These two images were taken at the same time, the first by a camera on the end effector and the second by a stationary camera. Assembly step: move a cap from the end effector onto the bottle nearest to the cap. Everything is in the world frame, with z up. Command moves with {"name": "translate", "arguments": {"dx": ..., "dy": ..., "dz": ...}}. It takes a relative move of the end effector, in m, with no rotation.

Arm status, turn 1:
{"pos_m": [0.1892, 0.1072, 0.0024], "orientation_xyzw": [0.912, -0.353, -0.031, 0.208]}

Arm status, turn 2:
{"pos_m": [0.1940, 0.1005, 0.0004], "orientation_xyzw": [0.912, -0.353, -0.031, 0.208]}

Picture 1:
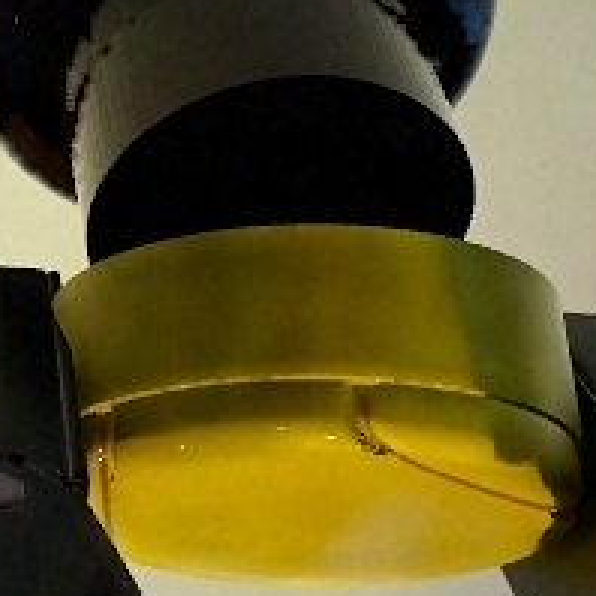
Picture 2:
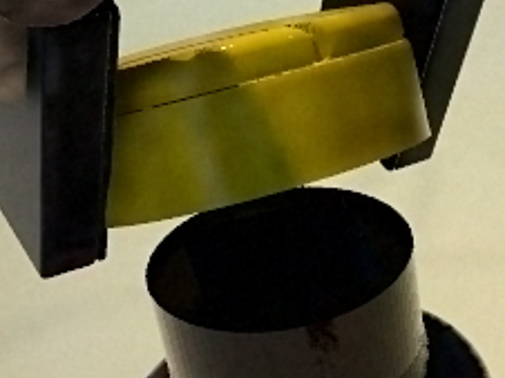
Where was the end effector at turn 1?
[0.1892, 0.1072, 0.0024]
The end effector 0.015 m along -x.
{"name": "translate", "arguments": {"dx": -0.0150, "dy": 0.0000, "dz": 0.0000}}
